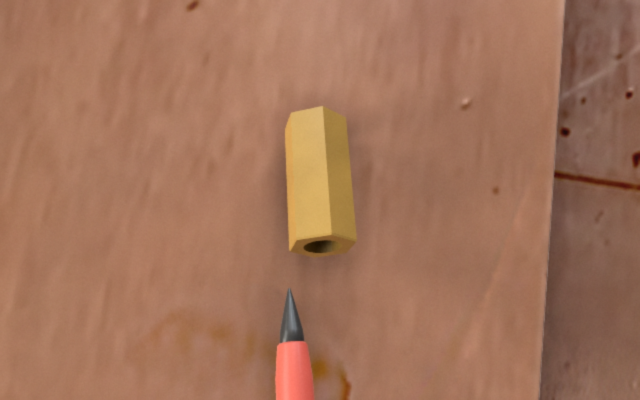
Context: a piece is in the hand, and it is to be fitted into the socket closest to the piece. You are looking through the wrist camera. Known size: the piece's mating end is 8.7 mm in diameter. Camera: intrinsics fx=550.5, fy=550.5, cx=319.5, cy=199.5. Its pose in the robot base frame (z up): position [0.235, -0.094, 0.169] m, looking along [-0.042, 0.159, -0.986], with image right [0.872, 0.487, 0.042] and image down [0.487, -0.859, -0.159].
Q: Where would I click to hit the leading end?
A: (289, 288)
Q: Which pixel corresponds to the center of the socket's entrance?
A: (322, 246)
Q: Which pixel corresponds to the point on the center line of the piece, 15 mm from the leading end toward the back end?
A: (292, 349)
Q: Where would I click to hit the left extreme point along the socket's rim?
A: (303, 247)
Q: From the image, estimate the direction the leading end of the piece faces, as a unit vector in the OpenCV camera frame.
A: [-0.08, -0.92, 0.39]
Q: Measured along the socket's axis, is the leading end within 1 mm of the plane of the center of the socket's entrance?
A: no
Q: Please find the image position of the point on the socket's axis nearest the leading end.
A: (324, 283)
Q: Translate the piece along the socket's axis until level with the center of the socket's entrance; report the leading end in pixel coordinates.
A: (287, 252)
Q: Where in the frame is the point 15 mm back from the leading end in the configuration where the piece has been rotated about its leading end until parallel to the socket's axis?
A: (291, 349)
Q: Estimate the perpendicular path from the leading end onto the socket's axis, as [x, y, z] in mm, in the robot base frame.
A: [7.0, 5.5, 3.5]
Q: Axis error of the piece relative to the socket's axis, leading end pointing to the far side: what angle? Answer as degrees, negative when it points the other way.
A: 0
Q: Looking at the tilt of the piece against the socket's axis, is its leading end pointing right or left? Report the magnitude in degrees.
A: 1° left
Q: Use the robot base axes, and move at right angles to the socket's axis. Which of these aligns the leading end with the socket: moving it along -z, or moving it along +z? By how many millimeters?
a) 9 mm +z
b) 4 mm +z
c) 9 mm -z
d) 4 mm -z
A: b
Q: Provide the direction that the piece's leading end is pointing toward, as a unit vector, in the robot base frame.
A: [-0.53, 0.81, -0.25]
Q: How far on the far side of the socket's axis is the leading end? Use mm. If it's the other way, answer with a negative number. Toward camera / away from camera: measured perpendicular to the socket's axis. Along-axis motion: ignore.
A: 3
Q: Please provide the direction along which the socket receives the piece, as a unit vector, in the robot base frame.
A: [-0.51, 0.82, -0.25]
